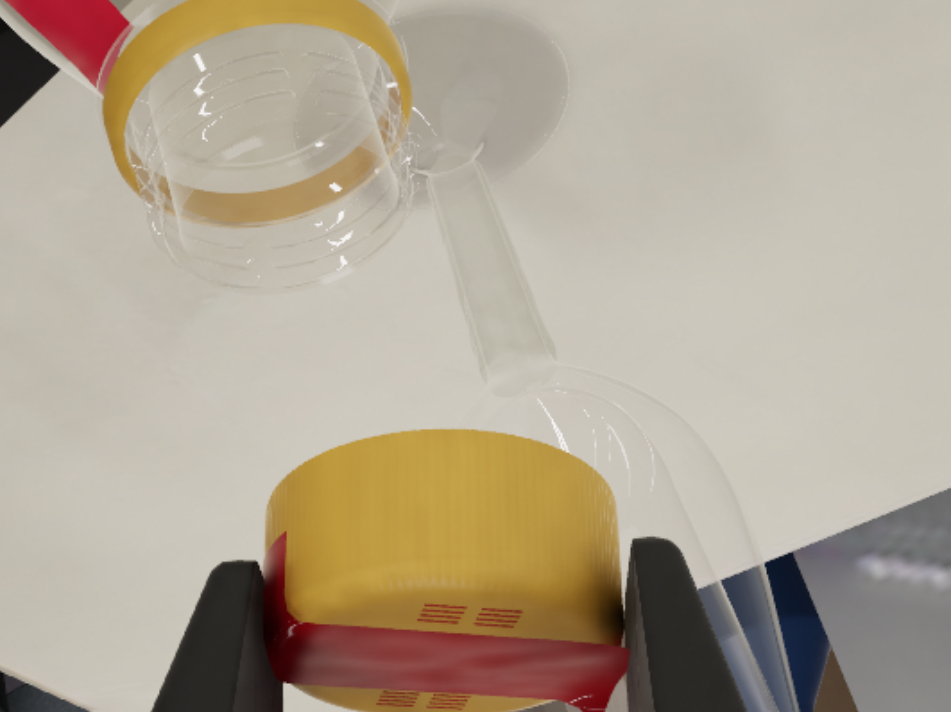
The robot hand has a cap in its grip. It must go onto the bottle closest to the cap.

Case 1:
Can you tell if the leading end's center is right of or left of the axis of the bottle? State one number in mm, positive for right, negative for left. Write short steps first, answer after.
Leading end at (442, 520), bottle at (292, 218)
Gap along the axis ≈ 37.9 mm
Pushed straight on, it lands at (341, 180)
Its miss has a component of 57.6 px right
Scale that way ≈ 10.34 px/mm
Offset = 57.6 / 10.34 = 5.6 mm
Answer: +5.6
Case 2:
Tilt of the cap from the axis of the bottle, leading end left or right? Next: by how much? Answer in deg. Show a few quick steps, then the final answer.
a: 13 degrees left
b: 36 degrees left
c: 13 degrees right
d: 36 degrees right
Leading end at (442, 520)
10 mm back along its center line: (444, 627)
If it were straight, that would be at (473, 625)
The difference has a component of 28.7 px left
At about 12.23 px/mm, that's 28.7 / 12.23 = 2.3 mm
Its back end leans asin(2.3 / 10) = 13° that way, so its leading end points right
Answer: c
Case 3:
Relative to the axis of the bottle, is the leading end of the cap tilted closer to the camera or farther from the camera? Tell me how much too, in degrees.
3 degrees farther
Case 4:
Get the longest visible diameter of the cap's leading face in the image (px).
350
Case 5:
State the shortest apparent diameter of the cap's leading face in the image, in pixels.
167
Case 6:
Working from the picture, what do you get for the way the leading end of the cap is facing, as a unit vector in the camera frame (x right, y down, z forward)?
[-0.04, -0.87, 0.49]
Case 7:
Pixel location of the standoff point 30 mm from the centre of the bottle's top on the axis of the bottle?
(363, 477)
